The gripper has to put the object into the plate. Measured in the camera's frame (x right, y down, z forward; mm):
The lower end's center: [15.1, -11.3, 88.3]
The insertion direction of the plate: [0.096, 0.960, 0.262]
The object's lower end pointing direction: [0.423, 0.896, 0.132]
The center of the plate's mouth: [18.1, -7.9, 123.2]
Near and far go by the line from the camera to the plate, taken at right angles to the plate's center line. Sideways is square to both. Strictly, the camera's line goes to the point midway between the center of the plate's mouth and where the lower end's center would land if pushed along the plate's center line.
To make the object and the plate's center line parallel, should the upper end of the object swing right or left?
right
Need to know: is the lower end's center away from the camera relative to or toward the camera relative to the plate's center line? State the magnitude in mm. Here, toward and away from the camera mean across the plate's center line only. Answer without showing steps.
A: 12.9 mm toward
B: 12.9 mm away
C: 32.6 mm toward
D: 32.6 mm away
C
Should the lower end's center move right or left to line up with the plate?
left
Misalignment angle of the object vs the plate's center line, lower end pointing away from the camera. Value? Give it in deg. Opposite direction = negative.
-4
